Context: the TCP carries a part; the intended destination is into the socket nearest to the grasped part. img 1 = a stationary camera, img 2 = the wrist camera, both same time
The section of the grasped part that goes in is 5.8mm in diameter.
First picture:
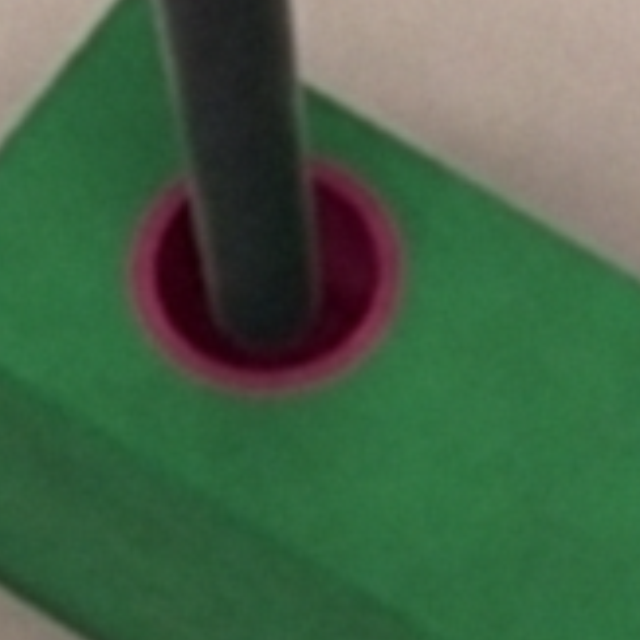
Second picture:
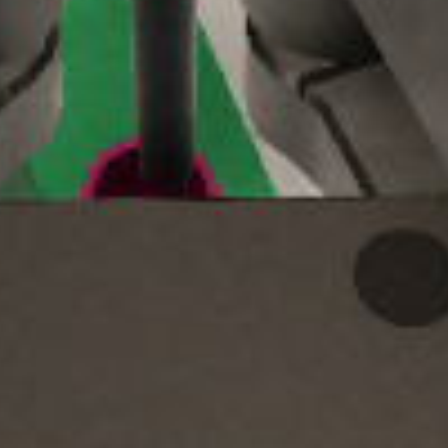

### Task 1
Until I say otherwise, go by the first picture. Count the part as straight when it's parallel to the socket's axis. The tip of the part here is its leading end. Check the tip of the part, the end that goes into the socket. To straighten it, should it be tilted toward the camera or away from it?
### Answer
Away from it
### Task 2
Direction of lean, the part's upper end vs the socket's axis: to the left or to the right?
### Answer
Left
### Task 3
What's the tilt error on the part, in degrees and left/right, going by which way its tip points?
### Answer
2° right
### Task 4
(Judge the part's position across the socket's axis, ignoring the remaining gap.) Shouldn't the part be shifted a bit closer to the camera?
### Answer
No
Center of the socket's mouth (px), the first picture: (266, 269)
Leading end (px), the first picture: (267, 311)
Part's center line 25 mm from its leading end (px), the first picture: (228, 34)
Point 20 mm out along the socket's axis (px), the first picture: (252, 80)
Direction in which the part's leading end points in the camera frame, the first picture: [0.04, 0.51, 0.86]
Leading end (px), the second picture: (166, 169)
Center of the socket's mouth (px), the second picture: (150, 199)
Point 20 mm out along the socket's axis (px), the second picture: (150, 82)
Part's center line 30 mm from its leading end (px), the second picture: (163, 15)
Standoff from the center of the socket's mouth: 1.1 mm
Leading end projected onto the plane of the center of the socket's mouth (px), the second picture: (166, 175)
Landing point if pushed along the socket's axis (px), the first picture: (268, 321)
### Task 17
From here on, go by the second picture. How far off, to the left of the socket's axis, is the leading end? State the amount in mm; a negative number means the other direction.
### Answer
-1.6
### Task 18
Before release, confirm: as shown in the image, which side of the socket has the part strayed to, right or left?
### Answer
Right
